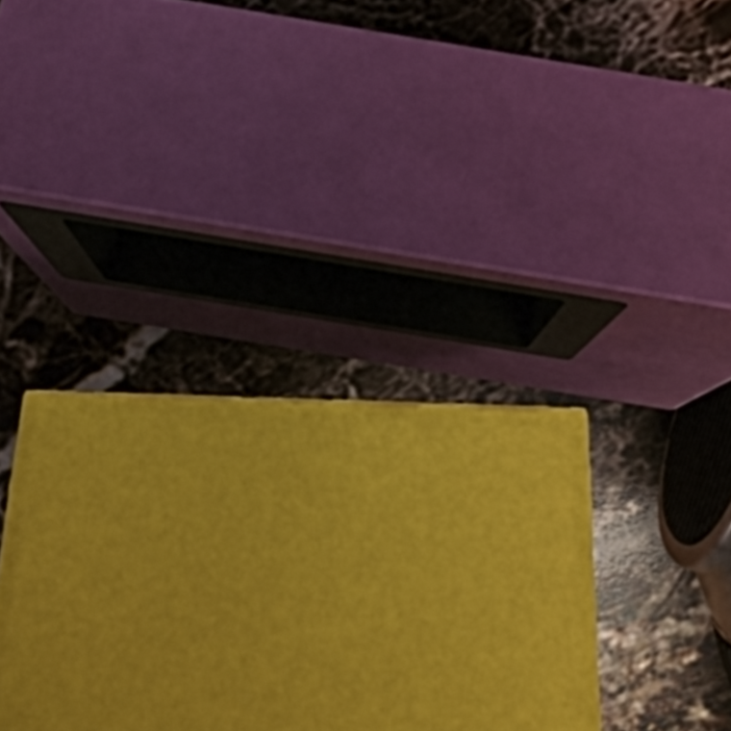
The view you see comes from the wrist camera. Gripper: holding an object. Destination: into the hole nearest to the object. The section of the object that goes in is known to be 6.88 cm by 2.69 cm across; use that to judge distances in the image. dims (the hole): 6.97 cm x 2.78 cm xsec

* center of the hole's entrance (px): (315, 289)
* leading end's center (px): (311, 416)
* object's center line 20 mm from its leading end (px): (303, 572)
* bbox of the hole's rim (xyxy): [60, 217, 566, 348]
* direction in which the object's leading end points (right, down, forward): [0.02, -0.95, 0.32]
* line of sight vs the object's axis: 79.6°
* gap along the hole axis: 20.3 mm
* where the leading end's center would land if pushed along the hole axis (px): (337, 273)
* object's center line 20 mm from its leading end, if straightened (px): (284, 570)
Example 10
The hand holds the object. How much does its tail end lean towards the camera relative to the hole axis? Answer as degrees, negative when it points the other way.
1.2
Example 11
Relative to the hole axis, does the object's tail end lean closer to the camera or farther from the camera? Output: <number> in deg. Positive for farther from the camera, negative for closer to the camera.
-1.2
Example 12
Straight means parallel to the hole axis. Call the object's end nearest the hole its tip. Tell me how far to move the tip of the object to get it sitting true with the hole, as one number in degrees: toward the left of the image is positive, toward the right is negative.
-7.2°
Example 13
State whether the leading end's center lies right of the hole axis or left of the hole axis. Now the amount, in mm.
2.7 mm right
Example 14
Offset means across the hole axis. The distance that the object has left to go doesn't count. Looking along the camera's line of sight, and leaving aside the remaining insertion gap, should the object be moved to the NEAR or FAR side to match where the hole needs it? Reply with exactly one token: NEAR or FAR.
FAR
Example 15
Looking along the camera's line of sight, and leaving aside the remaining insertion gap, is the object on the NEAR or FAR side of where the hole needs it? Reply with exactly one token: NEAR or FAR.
NEAR
